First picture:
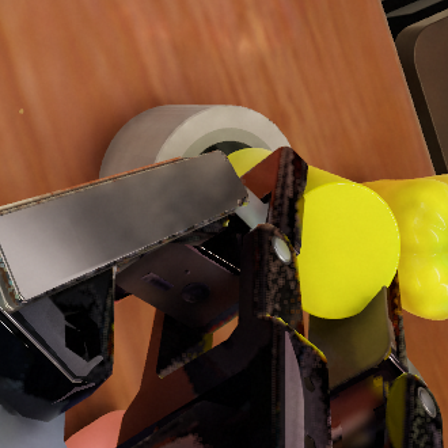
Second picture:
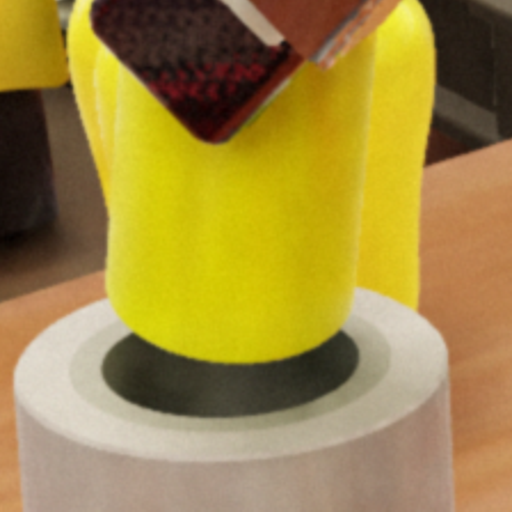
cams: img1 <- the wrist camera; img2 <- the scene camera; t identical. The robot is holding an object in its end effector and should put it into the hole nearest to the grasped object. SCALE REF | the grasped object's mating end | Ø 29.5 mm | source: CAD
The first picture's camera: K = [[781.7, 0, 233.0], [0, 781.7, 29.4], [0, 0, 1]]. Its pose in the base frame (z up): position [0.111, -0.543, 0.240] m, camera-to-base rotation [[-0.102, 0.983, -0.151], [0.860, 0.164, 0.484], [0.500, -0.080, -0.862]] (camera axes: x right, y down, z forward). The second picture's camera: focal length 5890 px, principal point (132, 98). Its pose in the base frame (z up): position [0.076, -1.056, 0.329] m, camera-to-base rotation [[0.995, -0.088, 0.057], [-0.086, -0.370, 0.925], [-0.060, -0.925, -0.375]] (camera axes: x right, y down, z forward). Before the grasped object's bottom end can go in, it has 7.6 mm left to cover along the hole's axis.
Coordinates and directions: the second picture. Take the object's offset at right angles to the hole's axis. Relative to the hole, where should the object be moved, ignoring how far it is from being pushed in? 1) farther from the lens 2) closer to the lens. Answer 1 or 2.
2

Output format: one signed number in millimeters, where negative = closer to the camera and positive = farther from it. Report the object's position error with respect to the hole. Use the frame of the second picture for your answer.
3

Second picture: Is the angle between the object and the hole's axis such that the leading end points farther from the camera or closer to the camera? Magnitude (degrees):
farther, 11°

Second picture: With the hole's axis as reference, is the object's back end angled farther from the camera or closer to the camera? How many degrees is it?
closer, 11°

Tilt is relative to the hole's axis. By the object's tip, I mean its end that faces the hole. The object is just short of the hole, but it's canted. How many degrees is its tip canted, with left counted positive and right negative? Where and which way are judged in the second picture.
+6°

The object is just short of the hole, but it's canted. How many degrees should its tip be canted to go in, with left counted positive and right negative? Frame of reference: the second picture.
-6°

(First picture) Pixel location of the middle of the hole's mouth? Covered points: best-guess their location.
(229, 193)

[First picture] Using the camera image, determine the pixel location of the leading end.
(251, 199)

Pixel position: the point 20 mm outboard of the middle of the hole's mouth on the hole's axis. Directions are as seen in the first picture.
(266, 201)

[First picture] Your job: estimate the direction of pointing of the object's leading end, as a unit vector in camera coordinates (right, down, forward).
[-0.30, 0.02, 0.95]

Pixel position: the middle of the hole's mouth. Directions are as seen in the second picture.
(230, 362)

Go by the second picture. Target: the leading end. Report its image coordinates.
(229, 291)

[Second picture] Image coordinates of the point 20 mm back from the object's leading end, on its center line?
(239, 150)

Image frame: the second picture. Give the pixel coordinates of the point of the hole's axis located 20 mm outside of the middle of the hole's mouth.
(221, 205)

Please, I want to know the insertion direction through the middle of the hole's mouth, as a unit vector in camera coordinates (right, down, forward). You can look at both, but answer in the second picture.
[0.06, 0.93, 0.38]

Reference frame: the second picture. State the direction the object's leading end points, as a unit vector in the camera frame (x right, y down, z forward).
[-0.05, 0.83, 0.55]

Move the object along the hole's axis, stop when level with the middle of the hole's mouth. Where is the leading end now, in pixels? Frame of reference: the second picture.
(233, 350)

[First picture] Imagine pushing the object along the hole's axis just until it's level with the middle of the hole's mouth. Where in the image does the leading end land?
(238, 196)

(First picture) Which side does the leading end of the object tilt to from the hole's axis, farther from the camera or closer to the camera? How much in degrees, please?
farther, 11°

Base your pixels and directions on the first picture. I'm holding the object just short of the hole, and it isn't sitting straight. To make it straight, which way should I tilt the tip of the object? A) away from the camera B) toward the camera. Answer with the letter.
B
